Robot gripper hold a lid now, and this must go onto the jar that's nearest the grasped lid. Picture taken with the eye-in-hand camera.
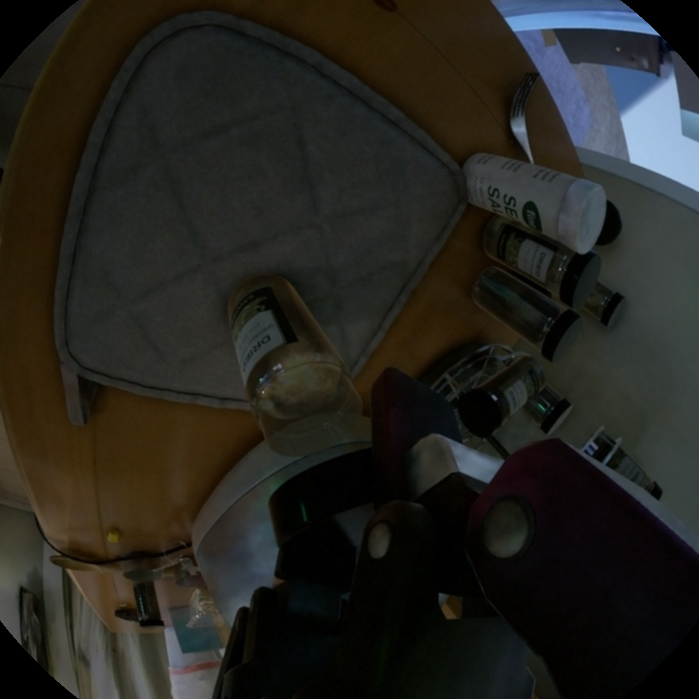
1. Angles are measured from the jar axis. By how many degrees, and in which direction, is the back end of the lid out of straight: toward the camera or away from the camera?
2°, away from the camera

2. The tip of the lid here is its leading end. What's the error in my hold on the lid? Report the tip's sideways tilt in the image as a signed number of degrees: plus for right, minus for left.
8°

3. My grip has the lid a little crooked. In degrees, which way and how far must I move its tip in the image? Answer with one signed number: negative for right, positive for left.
8°

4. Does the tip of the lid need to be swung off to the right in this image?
No.

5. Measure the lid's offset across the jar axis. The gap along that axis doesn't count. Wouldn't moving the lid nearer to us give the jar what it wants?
No
